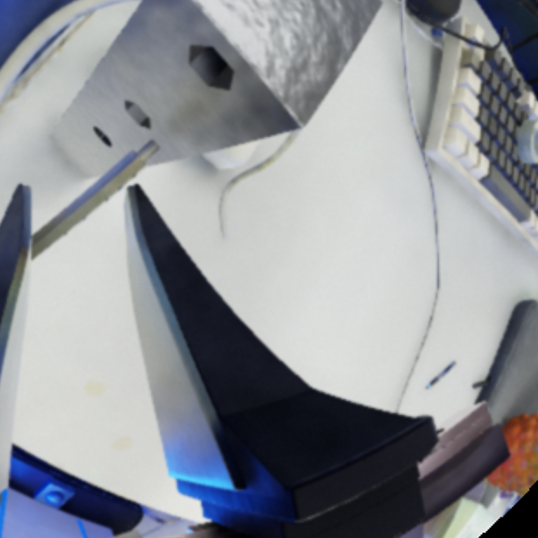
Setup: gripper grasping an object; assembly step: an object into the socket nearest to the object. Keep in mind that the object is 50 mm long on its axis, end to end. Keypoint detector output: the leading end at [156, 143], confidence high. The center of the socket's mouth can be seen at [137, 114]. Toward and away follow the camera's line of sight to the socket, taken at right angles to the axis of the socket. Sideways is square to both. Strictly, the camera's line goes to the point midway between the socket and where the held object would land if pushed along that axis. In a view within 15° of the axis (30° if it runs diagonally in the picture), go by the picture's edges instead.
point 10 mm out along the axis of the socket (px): [107, 142]
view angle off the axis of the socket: 70°
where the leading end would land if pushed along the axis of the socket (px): [162, 137]
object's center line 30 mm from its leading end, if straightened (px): [60, 233]
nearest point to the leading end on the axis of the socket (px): [131, 120]
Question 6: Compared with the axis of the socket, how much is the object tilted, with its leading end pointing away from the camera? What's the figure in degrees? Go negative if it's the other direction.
-18
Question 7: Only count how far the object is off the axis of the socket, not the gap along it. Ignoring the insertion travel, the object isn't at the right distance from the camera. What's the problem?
It's too close to the camera.
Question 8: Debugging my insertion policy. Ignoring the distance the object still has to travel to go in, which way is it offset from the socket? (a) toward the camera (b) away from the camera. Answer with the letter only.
a
